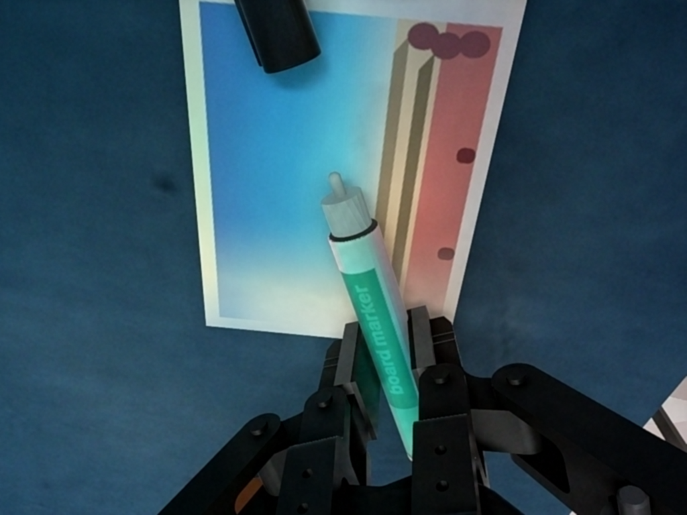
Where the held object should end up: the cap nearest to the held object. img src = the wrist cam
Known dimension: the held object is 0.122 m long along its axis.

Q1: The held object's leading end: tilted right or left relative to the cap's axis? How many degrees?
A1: 0°

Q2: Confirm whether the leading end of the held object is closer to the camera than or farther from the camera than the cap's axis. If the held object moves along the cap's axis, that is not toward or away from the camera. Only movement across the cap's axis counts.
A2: closer

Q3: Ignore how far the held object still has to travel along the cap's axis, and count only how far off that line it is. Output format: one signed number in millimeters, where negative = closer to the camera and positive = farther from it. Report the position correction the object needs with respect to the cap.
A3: 6.4

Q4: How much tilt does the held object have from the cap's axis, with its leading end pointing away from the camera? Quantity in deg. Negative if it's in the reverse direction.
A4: 4

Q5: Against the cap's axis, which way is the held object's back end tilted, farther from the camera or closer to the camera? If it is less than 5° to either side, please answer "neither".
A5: neither

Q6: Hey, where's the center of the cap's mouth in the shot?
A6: (293, 63)

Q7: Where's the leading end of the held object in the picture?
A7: (332, 171)

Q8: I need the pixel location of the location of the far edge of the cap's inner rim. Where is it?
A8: (292, 60)

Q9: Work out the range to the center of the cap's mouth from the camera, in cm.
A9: 15.0 cm

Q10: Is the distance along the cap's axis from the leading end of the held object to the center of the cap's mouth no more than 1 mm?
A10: no

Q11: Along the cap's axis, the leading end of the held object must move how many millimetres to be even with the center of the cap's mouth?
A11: 30.5 mm

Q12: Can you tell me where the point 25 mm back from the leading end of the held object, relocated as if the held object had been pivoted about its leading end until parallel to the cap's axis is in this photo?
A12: (358, 244)

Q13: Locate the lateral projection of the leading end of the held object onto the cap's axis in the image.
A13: (329, 165)

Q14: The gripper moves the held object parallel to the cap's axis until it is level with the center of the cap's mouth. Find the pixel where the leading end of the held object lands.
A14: (296, 66)
